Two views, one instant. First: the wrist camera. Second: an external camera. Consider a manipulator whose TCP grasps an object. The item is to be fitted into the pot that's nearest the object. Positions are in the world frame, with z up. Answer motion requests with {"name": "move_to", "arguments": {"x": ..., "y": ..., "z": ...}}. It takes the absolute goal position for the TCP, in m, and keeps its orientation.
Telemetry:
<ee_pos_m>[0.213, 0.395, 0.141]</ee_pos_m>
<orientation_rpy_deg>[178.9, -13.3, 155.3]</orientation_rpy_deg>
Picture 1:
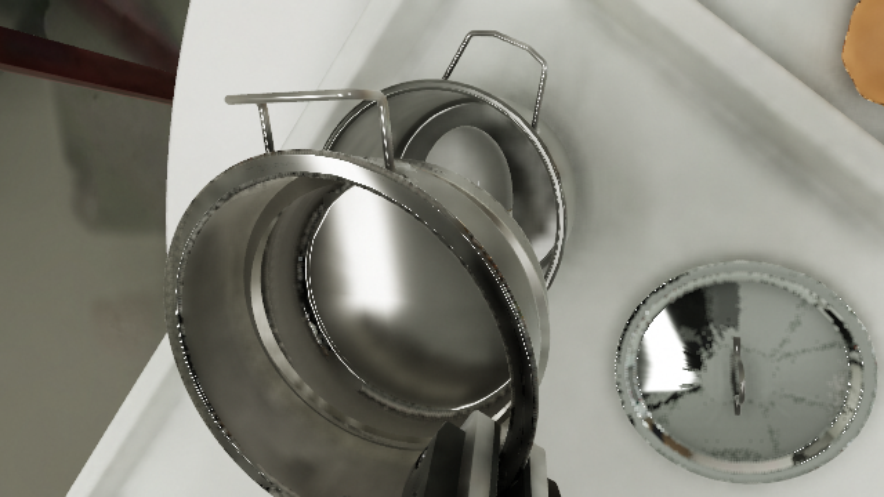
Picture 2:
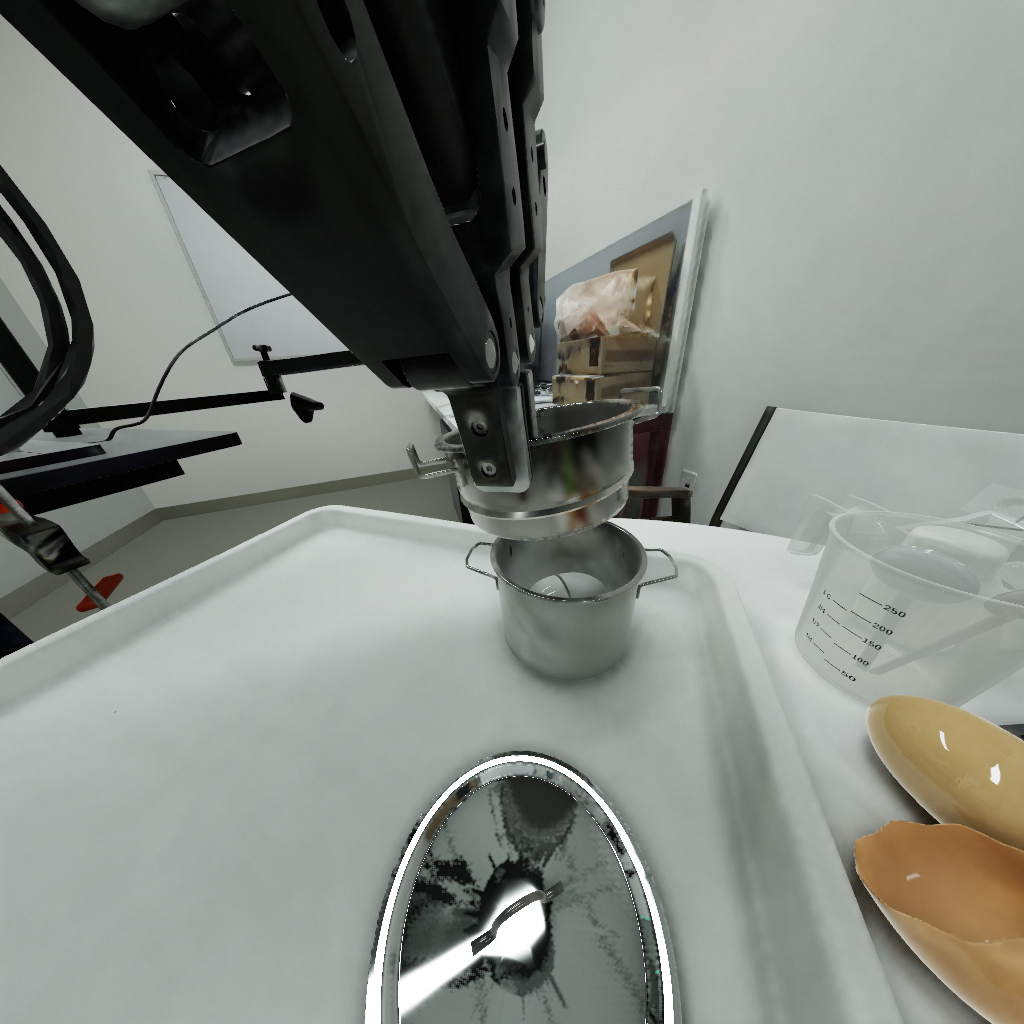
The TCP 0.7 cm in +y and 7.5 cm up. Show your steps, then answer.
Now at [0.213, 0.395, 0.141]
Move by [0.000, 0.007, 0.075]
x: 0.213 + 0.000 = 0.213
y: 0.395 + 0.007 = 0.402
z: 0.141 + 0.075 = 0.216
Final answer: {"name": "move_to", "arguments": {"x": 0.213, "y": 0.402, "z": 0.216}}
